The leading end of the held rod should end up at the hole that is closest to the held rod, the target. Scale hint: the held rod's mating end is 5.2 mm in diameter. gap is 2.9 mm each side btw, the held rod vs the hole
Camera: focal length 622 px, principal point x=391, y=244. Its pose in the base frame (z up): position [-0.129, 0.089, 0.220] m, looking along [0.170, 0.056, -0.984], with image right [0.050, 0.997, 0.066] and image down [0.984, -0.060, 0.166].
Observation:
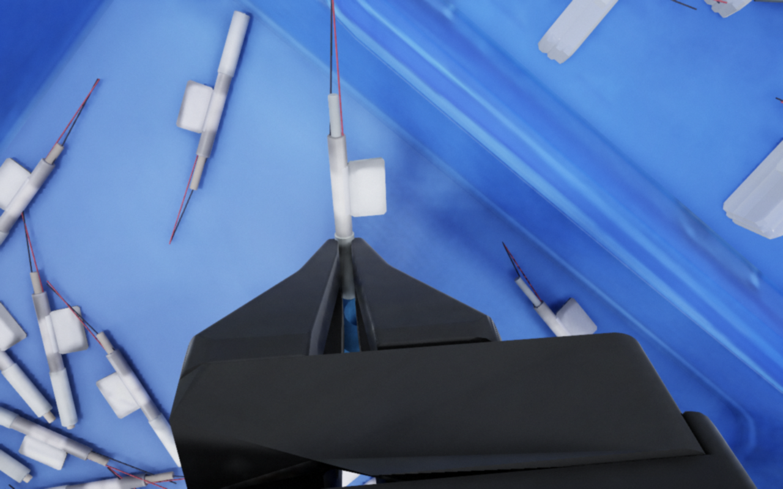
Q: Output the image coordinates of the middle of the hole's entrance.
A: x=363, y=311
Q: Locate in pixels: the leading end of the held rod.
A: x=349, y=294
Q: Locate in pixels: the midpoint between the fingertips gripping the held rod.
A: x=346, y=257
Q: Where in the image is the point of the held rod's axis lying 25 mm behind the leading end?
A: x=343, y=217
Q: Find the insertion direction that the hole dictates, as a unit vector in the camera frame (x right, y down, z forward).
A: [0.00, 0.71, 0.70]
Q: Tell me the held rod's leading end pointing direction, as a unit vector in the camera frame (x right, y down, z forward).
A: [0.03, 0.85, 0.53]
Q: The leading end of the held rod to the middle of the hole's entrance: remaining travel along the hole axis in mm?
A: 4 mm
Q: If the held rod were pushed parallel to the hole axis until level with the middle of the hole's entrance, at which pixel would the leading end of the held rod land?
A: x=349, y=303
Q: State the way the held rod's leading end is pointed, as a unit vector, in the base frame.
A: [0.93, 0.00, -0.38]
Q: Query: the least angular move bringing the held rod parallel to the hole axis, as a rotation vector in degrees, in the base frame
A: [0, 13, 0]
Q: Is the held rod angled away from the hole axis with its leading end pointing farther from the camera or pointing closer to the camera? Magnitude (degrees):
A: 13° closer
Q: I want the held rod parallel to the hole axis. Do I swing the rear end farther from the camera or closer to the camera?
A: Closer
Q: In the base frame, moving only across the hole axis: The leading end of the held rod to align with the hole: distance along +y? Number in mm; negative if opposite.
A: 4
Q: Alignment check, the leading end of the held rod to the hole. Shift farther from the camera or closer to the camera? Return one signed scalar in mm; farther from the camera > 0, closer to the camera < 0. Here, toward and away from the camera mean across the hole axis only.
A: -3
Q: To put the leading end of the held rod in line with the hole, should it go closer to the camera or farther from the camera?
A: Closer
